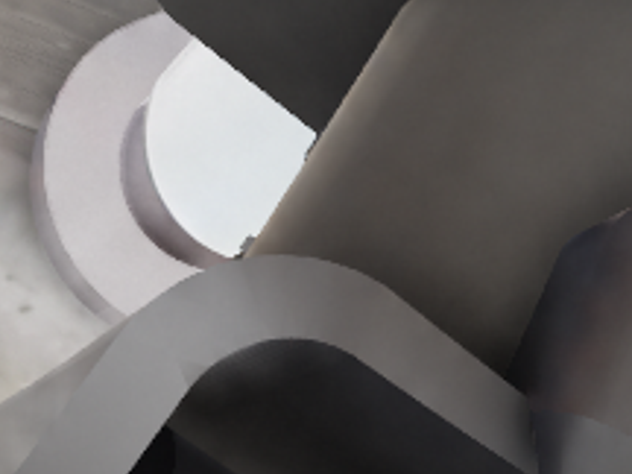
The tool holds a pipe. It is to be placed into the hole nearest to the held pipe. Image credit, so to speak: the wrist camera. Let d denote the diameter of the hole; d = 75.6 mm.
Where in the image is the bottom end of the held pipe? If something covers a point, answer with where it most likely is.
(251, 148)
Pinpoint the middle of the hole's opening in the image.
(216, 171)
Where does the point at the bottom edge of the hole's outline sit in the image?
(213, 271)
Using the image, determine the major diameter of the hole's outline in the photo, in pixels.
202
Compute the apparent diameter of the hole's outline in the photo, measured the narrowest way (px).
183
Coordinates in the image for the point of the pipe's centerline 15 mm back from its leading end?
(268, 135)
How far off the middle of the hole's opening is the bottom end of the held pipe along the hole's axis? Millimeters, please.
Can't tell exactly from this far: about 37 to 81 mm. A closer look would help.
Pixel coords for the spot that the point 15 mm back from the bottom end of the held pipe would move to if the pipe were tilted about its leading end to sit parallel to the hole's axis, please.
(267, 136)
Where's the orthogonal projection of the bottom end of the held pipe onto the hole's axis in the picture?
(276, 128)
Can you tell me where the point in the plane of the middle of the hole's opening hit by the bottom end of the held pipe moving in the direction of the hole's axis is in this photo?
(193, 189)
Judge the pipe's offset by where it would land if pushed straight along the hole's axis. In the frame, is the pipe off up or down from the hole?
down
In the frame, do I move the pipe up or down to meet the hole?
up
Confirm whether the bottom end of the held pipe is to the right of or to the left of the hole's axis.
left
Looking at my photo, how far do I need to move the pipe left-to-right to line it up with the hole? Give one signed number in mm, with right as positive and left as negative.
+8.5 mm
